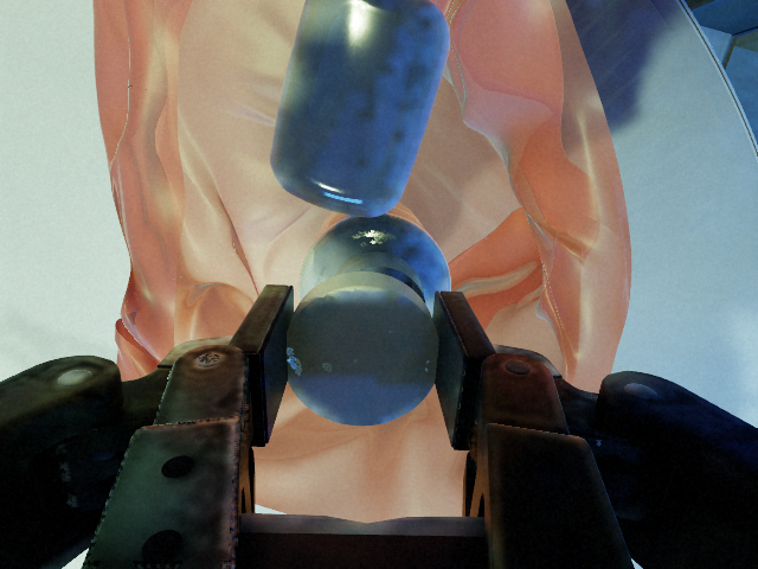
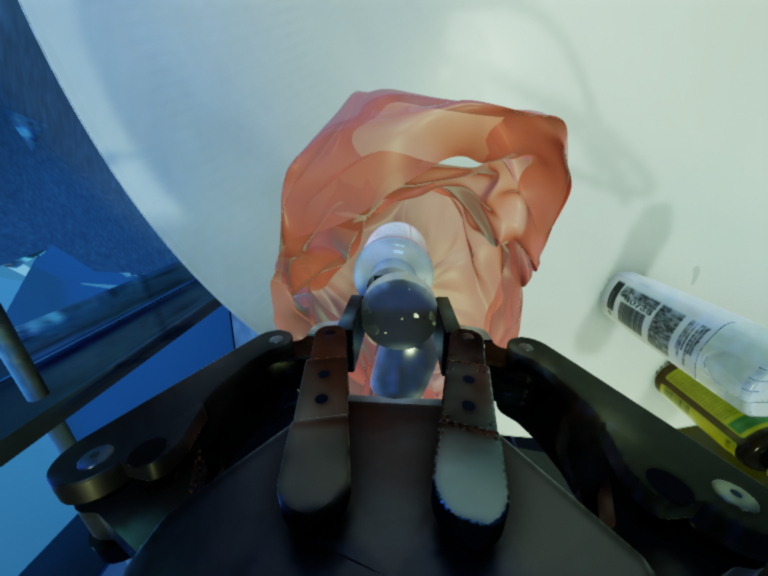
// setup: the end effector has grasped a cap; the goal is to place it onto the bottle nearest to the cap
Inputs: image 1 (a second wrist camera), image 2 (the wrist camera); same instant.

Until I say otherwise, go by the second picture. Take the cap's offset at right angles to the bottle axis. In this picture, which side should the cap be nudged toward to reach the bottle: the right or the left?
It should be nudged toward the left.
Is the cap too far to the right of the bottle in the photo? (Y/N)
Y
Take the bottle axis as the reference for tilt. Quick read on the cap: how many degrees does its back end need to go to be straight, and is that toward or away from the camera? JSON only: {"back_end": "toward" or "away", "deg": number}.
{"back_end": "away", "deg": 3}
